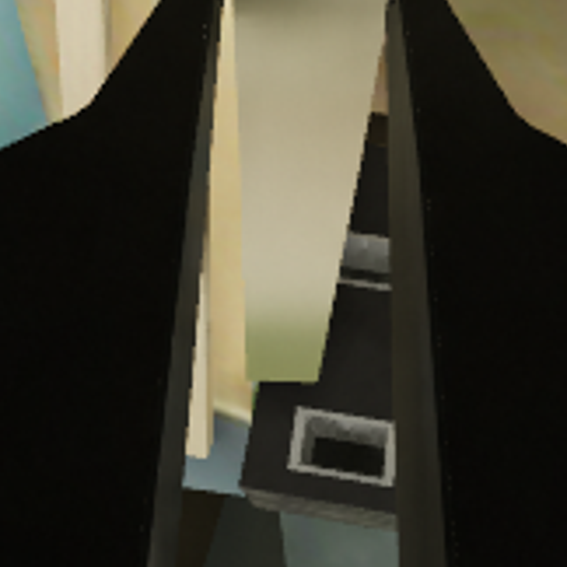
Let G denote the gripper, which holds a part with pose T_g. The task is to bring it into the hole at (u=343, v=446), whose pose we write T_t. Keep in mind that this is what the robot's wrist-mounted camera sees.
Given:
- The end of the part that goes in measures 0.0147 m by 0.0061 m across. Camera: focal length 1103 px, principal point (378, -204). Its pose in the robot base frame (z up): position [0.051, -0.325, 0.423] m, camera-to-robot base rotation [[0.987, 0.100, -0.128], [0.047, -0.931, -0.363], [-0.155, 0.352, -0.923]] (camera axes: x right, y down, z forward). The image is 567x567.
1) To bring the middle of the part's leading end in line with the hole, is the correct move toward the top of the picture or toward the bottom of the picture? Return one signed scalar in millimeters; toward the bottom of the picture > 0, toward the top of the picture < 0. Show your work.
Leading end at (281, 365), hole at (343, 446)
Gap along the axis ≈ 10.9 mm
Pushed straight in, it lands at (287, 378)
Its miss has a component of 68.6 px toward the top of the picture
Scale that way ≈ 5.36 px/mm
Offset = 68.6 / 5.36 = 12.8 mm
So: 12.8
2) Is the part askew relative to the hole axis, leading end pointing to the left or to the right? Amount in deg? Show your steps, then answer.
Leading end at (281, 365)
50 mm back along its center line: (287, 298)
If it were straight, that would be at (252, 295)
The difference has a component of 35.0 px to the right
At about 5.82 px/mm, that's 35.0 / 5.82 = 6.0 mm
Its tail end leans asin(6.0 / 50) = 7° that way, so its leading end points to the left
So: 7° left
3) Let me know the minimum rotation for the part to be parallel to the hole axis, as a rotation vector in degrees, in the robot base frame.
[1, -3, 6]
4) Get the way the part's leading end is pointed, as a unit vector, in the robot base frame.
[-0.12, -0.87, -0.48]
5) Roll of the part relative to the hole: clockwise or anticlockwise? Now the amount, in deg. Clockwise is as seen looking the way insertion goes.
9° anticlockwise
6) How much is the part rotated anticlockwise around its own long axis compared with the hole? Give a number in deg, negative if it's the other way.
9
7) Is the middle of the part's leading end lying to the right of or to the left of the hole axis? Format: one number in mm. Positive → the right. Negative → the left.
-12.4
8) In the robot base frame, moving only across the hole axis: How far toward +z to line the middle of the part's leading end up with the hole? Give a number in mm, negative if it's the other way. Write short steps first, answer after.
Move to the right ≈ 12.4 mm, along [0.99, 0.08, -0.14]
Move toward the bottom of the picture ≈ 12.8 mm, along [0.16, -0.49, 0.86]
z: 12.4 × -0.14 + 12.8 × 0.86 = 9.3 mm
So: 9.3
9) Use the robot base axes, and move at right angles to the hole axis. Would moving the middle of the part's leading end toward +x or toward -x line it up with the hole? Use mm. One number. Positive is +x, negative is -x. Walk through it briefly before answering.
Move to the right ≈ 12.4 mm, along [0.99, 0.08, -0.14]
Move toward the bottom of the picture ≈ 12.8 mm, along [0.16, -0.49, 0.86]
x: 12.4 × 0.99 + 12.8 × 0.16 = 14.3 mm
So: 14.3
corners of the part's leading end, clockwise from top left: (247, 349), (317, 350), (317, 382), (245, 381)
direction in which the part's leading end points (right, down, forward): [-0.09, 0.63, 0.77]
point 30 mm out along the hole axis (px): (334, 416)
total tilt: 7°
